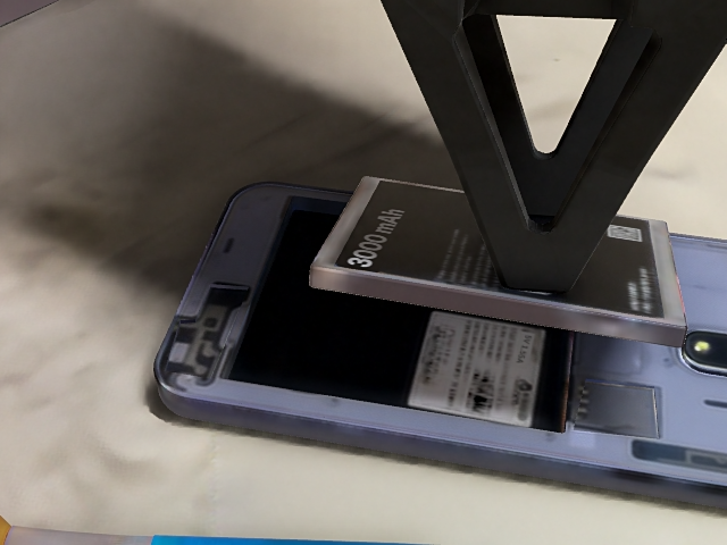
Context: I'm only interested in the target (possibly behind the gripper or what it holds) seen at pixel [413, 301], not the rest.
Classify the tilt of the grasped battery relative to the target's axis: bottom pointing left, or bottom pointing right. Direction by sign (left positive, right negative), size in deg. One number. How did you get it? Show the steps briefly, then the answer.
Bottom at (501, 260)
10 mm back along its center line: (507, 221)
If it were straight, that would be at (505, 229)
The difference has a component of 2.8 px right
At about 4.37 px/mm, that's 2.8 / 4.37 = 0.6 mm
Its rear end leans asin(0.6 / 10) = 3° that way, so its bottom points left
Final answer: 3
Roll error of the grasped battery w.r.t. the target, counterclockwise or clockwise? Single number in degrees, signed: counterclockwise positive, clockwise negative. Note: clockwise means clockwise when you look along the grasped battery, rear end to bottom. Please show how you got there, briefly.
Across its bottom, its midline runs from (337, 234) to (672, 287)
Matched to the target, that would run from (338, 234) to (672, 288)
So it's rolled about 1° counterclockwise
Final answer: 1
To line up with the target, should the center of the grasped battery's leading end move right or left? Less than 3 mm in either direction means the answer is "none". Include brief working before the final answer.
Bottom at (501, 260), target at (413, 301)
Gap along the axis ≈ 15.1 mm
Pushed straight in, it lands at (496, 304)
Its miss has a component of 82.8 px right
Scale that way ≈ 4.07 px/mm
Offset = 82.8 / 4.07 = 20.3 mm
Final answer: Left
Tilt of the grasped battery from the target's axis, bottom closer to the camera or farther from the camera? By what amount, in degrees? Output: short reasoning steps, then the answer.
If it were straight, the grasped battery would be seen about 46° from end-on
It's seen about 67° from end-on
Its rear end leans 67 - 46 = 21° farther from the camera, so its bottom points closer to the camera
Final answer: 21° closer
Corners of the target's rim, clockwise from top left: (292, 194), (586, 233), (566, 435), (218, 379)
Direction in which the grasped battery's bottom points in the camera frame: [-0.09, 0.91, 0.41]
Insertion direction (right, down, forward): [0.01, 0.71, 0.71]
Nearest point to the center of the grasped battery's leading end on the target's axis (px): (415, 257)
